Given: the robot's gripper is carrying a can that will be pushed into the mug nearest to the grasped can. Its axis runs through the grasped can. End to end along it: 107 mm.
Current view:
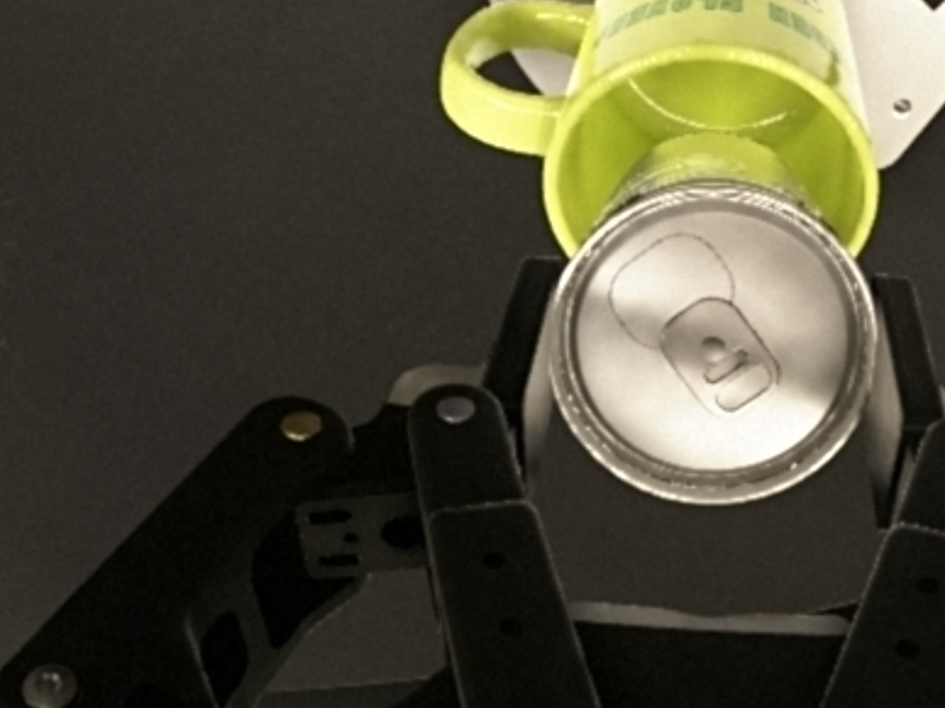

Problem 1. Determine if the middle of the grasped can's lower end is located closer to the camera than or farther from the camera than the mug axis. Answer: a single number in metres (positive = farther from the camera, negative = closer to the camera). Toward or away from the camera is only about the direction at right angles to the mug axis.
0.0002
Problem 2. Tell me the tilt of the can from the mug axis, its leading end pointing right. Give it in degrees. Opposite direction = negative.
-0.7
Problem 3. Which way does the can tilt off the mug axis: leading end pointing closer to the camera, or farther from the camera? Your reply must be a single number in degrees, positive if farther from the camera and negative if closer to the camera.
26.0
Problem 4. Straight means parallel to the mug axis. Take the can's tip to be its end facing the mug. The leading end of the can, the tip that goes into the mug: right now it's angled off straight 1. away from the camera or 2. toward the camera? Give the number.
1
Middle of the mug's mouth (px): (710, 198)
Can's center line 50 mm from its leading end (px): (711, 274)
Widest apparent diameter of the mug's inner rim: 309 px
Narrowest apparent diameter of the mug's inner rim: 255 px
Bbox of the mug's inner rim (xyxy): [556, 61, 865, 317]
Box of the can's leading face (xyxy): [608, 130, 812, 330]
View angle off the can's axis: 9.8°
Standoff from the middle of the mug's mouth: 0.0144 m
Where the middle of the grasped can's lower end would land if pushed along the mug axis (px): (711, 199)
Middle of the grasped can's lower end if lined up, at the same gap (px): (708, 231)
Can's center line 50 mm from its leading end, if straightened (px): (703, 371)
